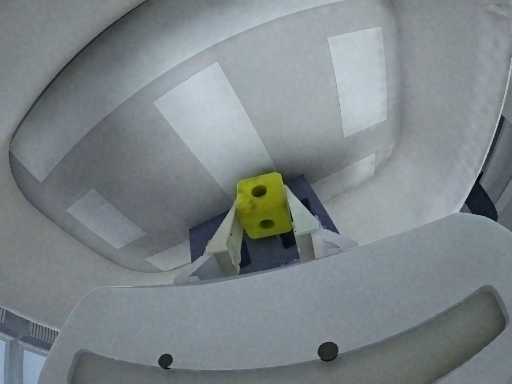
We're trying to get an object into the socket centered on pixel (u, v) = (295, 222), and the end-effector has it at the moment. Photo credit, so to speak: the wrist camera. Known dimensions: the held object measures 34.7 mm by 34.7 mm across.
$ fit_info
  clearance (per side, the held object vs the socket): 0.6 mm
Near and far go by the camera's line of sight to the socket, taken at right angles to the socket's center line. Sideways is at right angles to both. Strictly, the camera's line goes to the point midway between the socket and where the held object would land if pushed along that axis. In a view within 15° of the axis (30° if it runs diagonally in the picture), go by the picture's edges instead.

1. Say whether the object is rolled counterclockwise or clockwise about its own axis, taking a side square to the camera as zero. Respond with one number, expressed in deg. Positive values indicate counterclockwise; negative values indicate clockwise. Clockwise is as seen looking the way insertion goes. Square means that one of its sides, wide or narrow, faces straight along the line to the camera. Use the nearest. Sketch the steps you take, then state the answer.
Across its leading end, its midline runs from (249, 223) to (290, 214)
Square to the camera, that would run from (250, 226) to (289, 211)
So it's rolled about 11° clockwise
Answer: -11
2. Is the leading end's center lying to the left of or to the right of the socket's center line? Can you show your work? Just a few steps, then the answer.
Leading end at (269, 219), socket at (295, 222)
Gap along the axis ≈ 2.7 mm
Pushed straight in, it lands at (270, 220)
Its miss has a component of 21.2 px left
Scale that way ≈ 1.23 px/mm
Offset = 21.2 / 1.23 = 17.2 mm
Answer: left
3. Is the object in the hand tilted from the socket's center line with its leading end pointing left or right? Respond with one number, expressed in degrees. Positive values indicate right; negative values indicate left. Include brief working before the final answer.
Leading end at (269, 219)
30 mm back along its center line: (260, 195)
If it were straight, that would be at (256, 197)
The difference has a component of 5.1 px right
At about 1.39 px/mm, that's 5.1 / 1.39 = 3.7 mm
Its back end leans asin(3.7 / 30) = 7° that way, so its leading end points left
Answer: -7
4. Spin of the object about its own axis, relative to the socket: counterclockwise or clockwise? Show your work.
Across its leading end, its midline runs from (249, 223) to (290, 214)
Matched to the socket, that would run from (250, 226) to (288, 211)
So it's rolled about 11° clockwise
Answer: clockwise
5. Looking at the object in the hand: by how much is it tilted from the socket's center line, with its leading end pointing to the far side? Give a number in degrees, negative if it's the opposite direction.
0
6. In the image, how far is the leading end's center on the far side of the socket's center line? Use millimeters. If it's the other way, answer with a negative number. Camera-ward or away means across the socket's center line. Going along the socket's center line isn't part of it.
13.6
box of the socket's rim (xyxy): [269, 197, 325, 250]
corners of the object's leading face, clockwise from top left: (249, 207), (286, 199), (293, 231), (250, 240)
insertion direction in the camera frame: [0.37, 0.60, 0.70]
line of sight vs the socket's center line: 33 degrees
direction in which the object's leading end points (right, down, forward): [0.26, 0.66, 0.70]
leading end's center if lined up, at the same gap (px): (295, 220)
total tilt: 7 degrees
